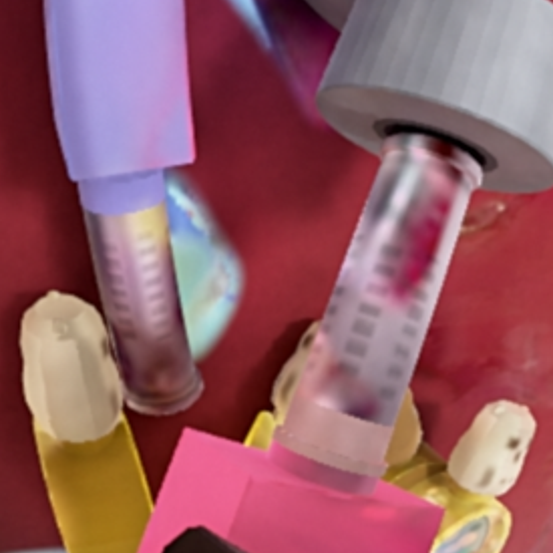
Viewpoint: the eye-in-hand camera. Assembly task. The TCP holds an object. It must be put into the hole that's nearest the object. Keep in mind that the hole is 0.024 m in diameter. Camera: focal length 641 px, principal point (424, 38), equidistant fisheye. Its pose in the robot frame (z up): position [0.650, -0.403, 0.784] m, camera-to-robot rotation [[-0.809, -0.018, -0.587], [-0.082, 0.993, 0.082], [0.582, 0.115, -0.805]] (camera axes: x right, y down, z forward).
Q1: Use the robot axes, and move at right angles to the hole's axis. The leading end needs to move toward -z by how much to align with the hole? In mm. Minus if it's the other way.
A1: 0
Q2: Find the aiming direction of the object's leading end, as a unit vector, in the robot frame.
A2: [-0.53, -0.78, -0.32]
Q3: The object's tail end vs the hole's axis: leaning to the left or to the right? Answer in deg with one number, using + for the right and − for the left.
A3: 0
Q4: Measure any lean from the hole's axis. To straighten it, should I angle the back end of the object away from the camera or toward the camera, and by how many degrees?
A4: Away from the camera, 6 degrees
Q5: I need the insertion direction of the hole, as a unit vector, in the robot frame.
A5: [-0.48, -0.84, -0.25]
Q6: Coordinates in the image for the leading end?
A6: (433, 156)
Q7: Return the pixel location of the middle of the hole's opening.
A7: (434, 147)
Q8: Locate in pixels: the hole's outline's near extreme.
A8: (439, 131)
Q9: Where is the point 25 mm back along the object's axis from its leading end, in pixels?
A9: (396, 261)
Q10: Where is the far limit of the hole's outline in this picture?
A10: (430, 160)
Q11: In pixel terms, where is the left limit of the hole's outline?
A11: (382, 129)
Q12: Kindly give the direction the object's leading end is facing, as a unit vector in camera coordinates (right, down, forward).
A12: [0.30, -0.81, 0.51]
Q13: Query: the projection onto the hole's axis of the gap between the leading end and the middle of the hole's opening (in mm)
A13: 2 mm
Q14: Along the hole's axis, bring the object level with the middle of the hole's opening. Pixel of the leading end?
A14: (435, 148)
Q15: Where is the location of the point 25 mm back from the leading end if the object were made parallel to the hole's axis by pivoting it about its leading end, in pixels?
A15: (396, 263)
